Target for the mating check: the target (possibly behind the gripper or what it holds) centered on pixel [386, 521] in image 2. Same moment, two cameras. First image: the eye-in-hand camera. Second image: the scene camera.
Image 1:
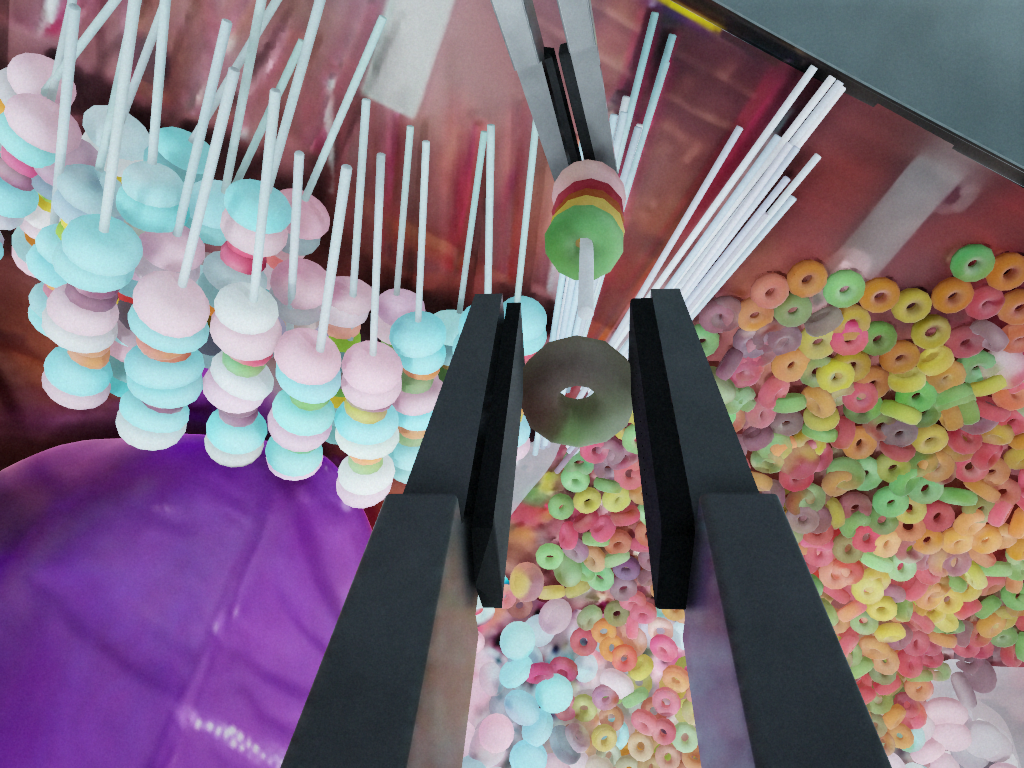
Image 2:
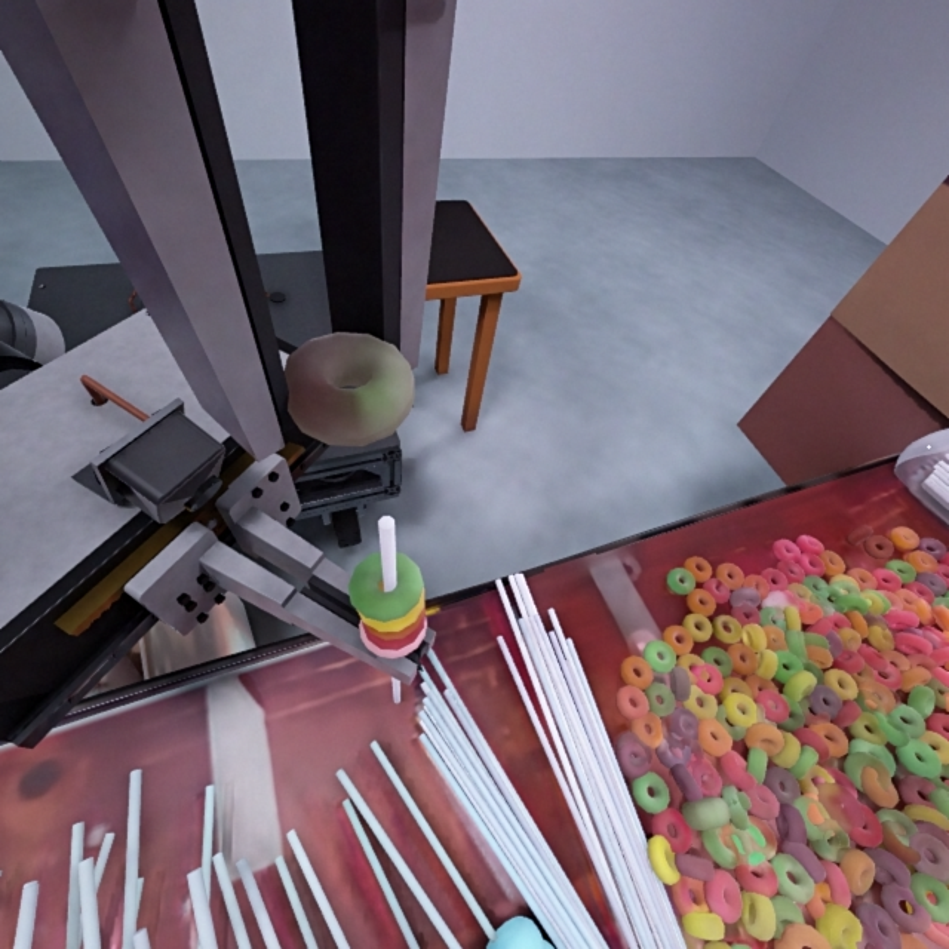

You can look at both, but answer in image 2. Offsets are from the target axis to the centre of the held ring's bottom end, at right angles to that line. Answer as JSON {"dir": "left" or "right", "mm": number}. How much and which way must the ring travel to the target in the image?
{"dir": "right", "mm": 4.4}
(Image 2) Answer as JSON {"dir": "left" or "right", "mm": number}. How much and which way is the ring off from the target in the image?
{"dir": "left", "mm": 4.4}
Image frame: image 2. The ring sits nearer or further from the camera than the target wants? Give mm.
Further, 3.0 mm.
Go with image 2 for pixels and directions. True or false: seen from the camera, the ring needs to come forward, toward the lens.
True
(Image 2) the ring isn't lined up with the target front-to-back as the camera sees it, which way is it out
back, away from the camera
